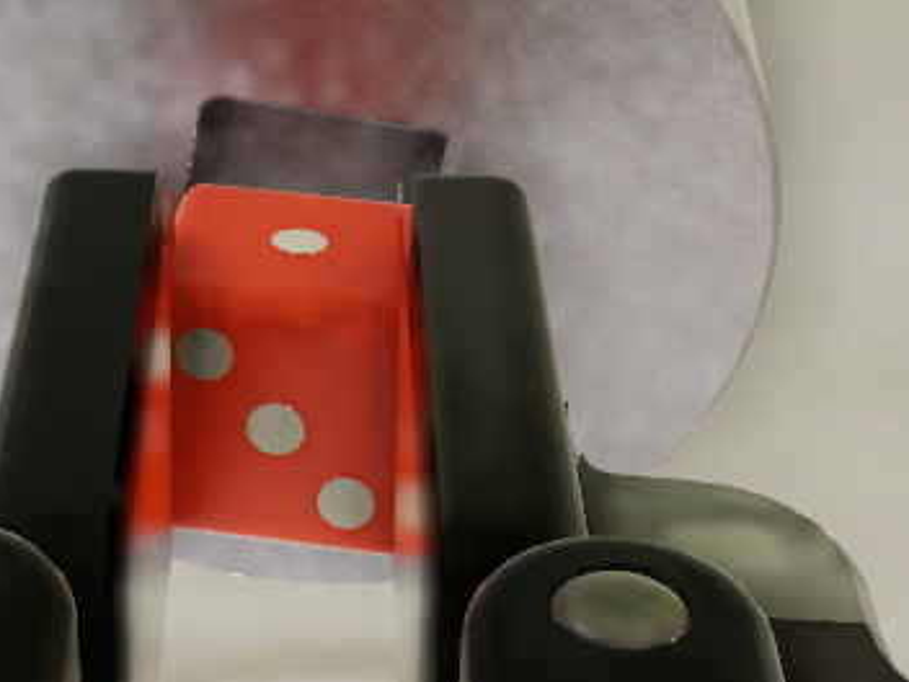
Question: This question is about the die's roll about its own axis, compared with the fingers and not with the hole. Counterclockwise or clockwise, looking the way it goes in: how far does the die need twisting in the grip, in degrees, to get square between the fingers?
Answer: counterclockwise, 2.3 degrees

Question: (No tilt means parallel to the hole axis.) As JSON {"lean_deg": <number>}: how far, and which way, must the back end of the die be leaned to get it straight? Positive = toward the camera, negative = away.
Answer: {"lean_deg": -6.4}

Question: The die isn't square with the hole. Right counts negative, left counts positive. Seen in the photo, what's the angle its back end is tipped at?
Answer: 4.4°

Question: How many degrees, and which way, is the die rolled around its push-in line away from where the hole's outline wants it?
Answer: 6.6° counterclockwise.

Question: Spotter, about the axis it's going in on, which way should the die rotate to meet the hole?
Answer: Clockwise
